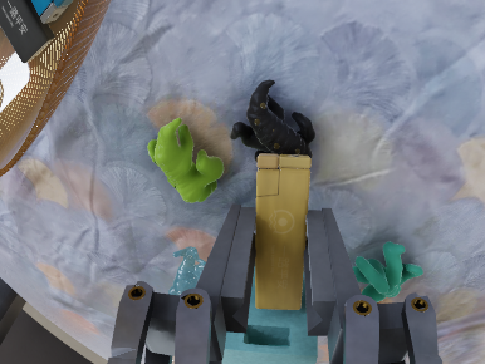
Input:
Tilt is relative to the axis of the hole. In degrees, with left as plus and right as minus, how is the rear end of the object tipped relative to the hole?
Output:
-2.1°
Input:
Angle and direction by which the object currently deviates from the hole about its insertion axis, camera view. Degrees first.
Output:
3.7° counterclockwise
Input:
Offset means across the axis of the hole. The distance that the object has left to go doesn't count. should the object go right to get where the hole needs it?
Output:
no
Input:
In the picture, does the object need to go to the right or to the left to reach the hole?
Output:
It needs to go to the left.
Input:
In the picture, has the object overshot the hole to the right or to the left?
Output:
It has overshot to the right.
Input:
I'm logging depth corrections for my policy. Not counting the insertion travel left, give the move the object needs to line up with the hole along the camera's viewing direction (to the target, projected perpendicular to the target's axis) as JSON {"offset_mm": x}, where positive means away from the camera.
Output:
{"offset_mm": -15}
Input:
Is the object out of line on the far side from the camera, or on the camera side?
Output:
On the far side from the camera, 15 mm.
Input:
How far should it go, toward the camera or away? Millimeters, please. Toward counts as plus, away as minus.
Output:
+15 mm
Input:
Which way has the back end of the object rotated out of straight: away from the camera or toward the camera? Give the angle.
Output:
Away from the camera, 20.2°
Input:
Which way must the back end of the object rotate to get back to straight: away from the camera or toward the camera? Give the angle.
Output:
Toward the camera, 20.2°
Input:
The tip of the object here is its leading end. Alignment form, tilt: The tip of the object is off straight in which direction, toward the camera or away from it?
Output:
The tip is off straight by 20.2° toward the camera.
